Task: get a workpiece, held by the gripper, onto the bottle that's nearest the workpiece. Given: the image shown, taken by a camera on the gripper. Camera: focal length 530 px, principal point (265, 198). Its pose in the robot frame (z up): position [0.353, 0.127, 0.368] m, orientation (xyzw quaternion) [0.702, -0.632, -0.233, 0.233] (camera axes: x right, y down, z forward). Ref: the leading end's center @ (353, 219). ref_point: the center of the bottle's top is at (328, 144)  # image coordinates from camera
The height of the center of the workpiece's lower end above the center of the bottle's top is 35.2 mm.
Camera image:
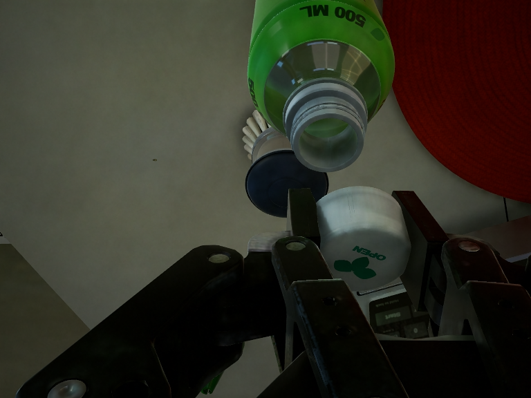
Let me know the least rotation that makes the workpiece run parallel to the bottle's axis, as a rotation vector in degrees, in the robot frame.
[-3, 4, 0]
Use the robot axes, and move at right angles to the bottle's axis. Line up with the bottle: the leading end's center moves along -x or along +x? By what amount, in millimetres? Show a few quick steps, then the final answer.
Move right ≈ -5.0 mm, along [0.28, -0.96, 0.00]
Move farther from the camera ≈ -6.3 mm, along [-0.96, -0.28, 0.00]
x: -5.0 × 0.28 + -6.3 × -0.96 = 4.6 mm
Answer: 4.6 mm +x
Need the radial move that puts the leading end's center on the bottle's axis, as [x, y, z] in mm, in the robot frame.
[4.7, 6.6, 0.0]
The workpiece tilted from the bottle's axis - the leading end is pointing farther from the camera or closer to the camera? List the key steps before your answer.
Leading end at (353, 219)
10 mm back along its center line: (357, 243)
If it were straight, that would be at (356, 241)
The difference has a component of 2.0 px farther from the camera
At about 2.45 px/mm, that's 2.0 / 2.45 = 0.8 mm
Its back end leans asin(0.8 / 10) = 5° that way, so its leading end points closer to the camera
Answer: closer
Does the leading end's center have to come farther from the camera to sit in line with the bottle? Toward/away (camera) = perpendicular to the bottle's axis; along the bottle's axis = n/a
no
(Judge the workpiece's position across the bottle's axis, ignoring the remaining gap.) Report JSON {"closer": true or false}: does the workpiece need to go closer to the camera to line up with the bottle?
{"closer": true}
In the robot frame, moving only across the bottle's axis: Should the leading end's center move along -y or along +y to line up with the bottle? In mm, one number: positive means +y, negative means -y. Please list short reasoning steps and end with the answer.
Move right ≈ -5.0 mm, along [0.28, -0.96, 0.00]
Move farther from the camera ≈ -6.3 mm, along [-0.96, -0.28, 0.00]
y: -5.0 × -0.96 + -6.3 × -0.28 = 6.6 mm
Answer: 6.6
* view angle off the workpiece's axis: 46°
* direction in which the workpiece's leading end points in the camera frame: [-0.01, -0.68, 0.73]
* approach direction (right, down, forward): [0.03, -0.62, 0.78]
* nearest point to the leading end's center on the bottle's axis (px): (335, 206)
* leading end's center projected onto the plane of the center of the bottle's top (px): (343, 156)
